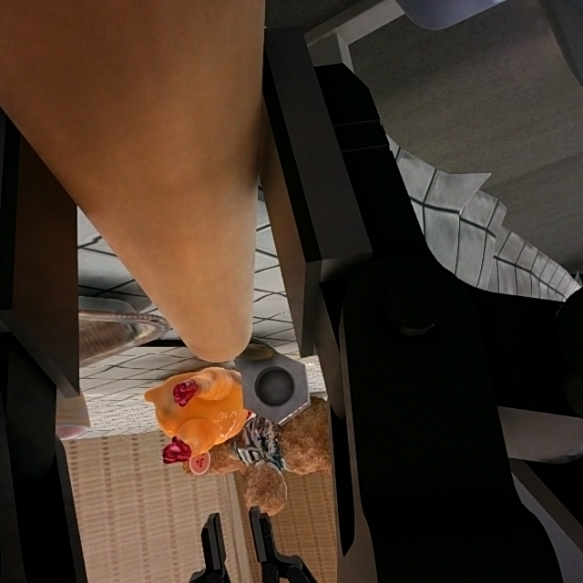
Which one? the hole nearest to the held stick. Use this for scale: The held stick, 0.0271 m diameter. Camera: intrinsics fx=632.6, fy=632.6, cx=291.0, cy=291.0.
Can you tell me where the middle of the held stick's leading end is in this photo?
(217, 328)
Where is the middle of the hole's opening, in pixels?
(274, 386)
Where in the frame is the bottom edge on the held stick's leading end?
(216, 362)
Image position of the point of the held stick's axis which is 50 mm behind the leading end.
(209, 303)
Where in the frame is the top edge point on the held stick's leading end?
(218, 294)
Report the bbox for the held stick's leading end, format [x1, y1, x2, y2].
[182, 294, 252, 362]
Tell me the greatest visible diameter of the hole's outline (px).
40 px
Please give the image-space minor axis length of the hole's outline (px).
39 px
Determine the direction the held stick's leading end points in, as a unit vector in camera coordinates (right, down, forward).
[-0.07, 0.21, 0.98]
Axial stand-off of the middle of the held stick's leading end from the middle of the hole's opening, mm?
Hard to tell when looking along the axis: probably 233 to 283 mm. A look from the side would help.
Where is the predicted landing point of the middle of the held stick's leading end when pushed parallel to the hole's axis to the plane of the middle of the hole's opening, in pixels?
(274, 386)
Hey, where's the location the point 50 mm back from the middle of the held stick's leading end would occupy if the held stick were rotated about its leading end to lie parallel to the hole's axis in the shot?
(188, 298)
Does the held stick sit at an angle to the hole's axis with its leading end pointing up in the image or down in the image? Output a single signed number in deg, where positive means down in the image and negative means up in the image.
-1.9
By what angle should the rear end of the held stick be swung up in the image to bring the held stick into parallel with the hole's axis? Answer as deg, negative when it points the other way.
+1.9
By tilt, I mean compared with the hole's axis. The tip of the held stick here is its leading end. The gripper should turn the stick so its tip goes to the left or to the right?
So the tip goes to the right.
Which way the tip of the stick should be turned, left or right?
It should be turned to the right.
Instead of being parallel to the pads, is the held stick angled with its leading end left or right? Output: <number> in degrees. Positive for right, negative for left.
+0.2
